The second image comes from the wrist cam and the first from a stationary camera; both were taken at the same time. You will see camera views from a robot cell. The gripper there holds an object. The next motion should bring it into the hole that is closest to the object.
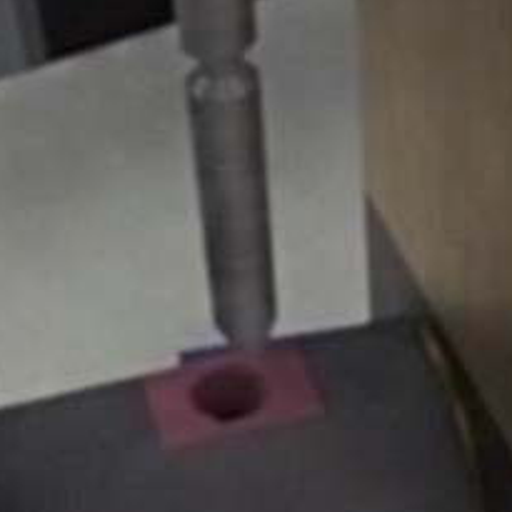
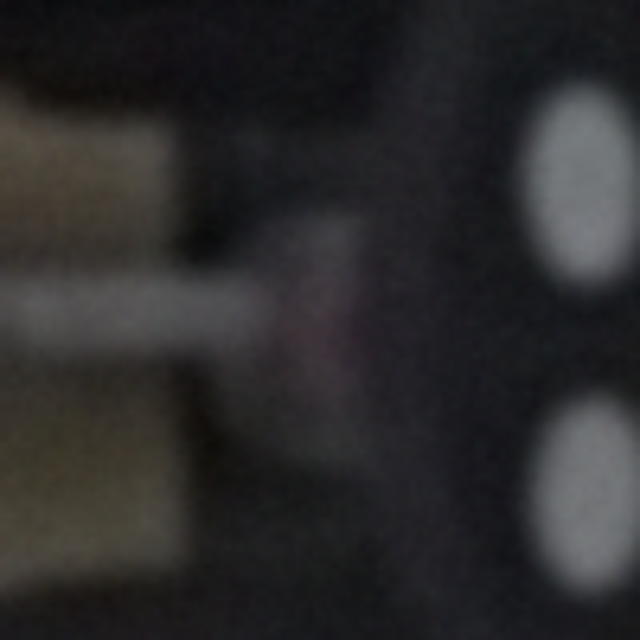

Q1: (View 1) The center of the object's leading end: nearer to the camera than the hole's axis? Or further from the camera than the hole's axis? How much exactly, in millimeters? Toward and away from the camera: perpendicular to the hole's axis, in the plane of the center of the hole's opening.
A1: nearer, 2.7 mm
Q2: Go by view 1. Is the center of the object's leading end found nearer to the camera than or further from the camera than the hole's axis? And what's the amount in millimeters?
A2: nearer, 2.7 mm
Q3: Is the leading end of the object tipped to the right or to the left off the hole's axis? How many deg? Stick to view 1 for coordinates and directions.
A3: left, 1°
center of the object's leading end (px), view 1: [247, 342]
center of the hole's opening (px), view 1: [229, 392]
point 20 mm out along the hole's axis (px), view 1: [207, 245]
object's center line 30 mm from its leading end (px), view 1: [222, 84]
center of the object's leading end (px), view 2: [273, 312]
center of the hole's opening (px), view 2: [355, 341]
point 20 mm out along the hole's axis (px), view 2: [210, 345]
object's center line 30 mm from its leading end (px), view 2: [28, 313]
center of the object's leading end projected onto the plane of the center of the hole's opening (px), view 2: [339, 312]
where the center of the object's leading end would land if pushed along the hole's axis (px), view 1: [255, 408]
